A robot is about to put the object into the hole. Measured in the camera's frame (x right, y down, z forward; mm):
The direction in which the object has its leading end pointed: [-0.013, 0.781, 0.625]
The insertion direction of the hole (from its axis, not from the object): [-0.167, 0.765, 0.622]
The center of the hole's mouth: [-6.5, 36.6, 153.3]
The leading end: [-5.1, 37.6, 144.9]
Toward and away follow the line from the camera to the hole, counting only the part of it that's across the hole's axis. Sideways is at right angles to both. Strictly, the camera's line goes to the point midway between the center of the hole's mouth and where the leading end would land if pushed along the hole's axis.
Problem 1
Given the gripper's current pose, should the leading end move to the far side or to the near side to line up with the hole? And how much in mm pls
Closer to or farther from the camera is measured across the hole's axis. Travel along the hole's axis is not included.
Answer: 7 mm to the far side

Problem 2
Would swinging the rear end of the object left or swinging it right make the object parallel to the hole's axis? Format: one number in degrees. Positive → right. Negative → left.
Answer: +9

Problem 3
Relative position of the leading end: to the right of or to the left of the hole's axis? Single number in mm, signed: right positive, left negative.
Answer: +2
